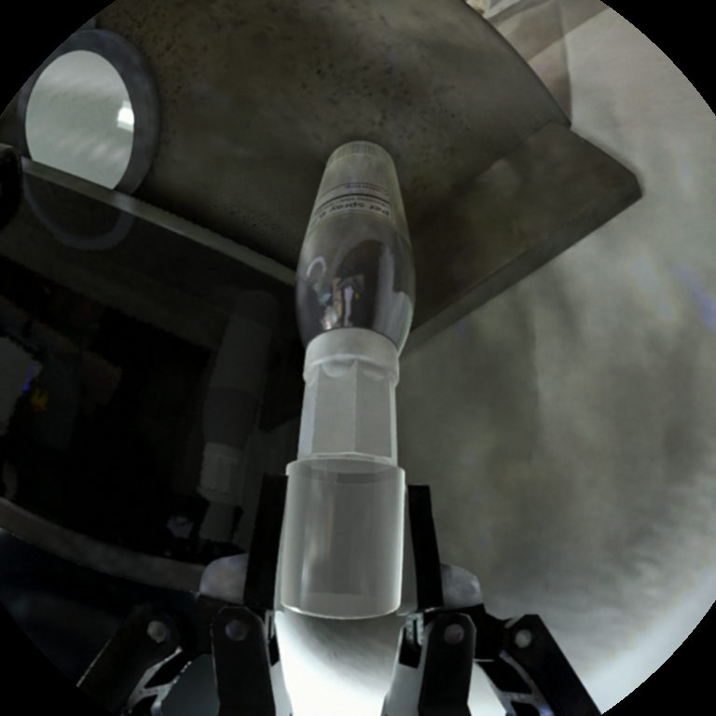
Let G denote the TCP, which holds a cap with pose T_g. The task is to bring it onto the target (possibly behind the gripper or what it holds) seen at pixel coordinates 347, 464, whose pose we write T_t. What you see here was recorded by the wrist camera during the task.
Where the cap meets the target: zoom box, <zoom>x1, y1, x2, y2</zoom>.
<zoom>220, 440, 480, 700</zoom>
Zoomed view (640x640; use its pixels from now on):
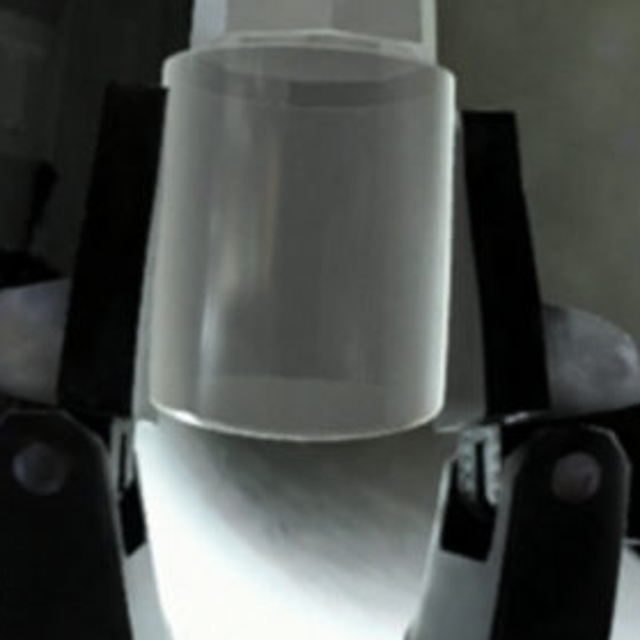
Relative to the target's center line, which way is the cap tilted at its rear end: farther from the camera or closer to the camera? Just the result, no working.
Closer
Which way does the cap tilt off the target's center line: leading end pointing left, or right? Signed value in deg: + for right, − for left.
1
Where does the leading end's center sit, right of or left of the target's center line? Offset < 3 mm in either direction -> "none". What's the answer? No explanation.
none
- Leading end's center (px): [308, 82]
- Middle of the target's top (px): [314, 60]
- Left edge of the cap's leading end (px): [166, 72]
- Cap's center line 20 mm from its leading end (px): [301, 241]
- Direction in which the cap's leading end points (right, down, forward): [0.03, -0.82, 0.58]
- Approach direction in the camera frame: [0.02, -0.84, 0.54]
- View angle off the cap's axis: 77 deg
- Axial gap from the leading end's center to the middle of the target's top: 2.3 mm
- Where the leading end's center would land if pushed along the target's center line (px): [309, 64]
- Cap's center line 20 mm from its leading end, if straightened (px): [303, 241]
